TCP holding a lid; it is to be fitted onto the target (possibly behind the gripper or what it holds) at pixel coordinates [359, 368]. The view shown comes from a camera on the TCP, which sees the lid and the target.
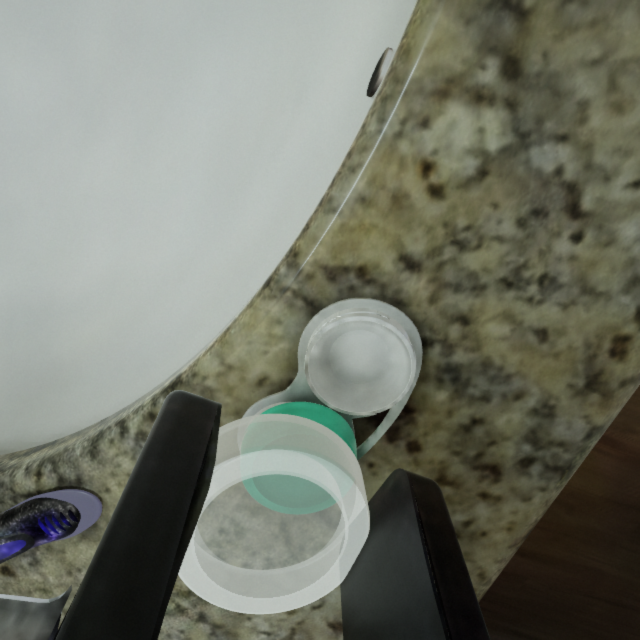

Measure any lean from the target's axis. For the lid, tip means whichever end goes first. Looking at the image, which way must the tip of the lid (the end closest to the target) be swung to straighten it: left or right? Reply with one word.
right

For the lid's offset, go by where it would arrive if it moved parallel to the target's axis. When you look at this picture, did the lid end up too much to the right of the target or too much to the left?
left

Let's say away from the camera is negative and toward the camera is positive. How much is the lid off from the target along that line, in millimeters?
-7.0 mm

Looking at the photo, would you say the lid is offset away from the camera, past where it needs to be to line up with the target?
Yes

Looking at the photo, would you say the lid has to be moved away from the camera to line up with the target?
No

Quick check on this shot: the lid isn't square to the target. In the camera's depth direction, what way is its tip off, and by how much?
Away from the camera, 6°

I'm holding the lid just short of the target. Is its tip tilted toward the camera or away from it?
Away from the camera.
